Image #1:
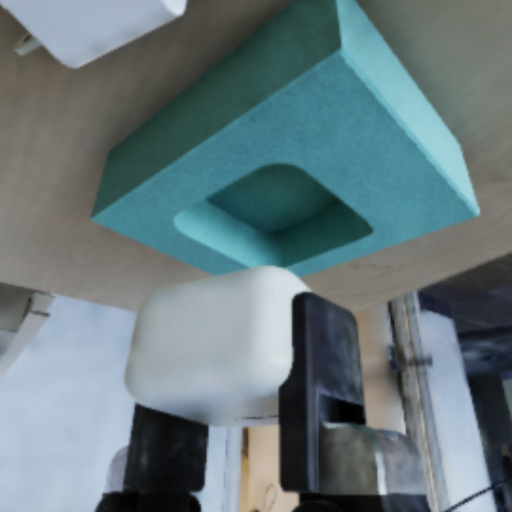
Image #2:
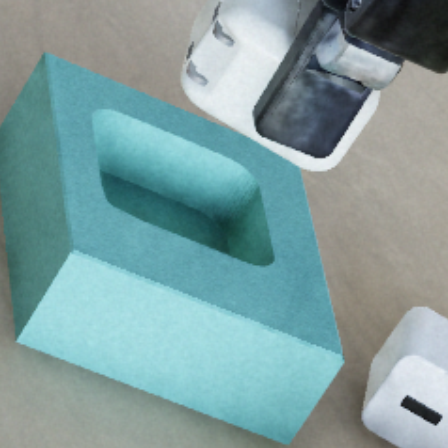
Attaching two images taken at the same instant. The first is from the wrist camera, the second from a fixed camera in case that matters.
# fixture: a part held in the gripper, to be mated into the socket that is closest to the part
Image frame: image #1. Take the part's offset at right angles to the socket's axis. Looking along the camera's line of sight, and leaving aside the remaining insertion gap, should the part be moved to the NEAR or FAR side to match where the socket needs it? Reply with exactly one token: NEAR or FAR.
FAR
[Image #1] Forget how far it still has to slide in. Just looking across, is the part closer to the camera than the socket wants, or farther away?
closer
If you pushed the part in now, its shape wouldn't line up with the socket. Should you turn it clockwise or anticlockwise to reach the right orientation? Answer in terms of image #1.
Turn it anticlockwise.
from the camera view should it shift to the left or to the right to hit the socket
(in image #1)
to the right
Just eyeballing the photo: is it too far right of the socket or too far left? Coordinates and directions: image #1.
It's too far left.
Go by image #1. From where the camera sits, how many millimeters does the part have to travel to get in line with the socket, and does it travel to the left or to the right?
6.9 mm, to the right
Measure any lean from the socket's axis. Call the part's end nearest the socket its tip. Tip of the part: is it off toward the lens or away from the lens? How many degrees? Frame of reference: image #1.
Away from the lens, 2°
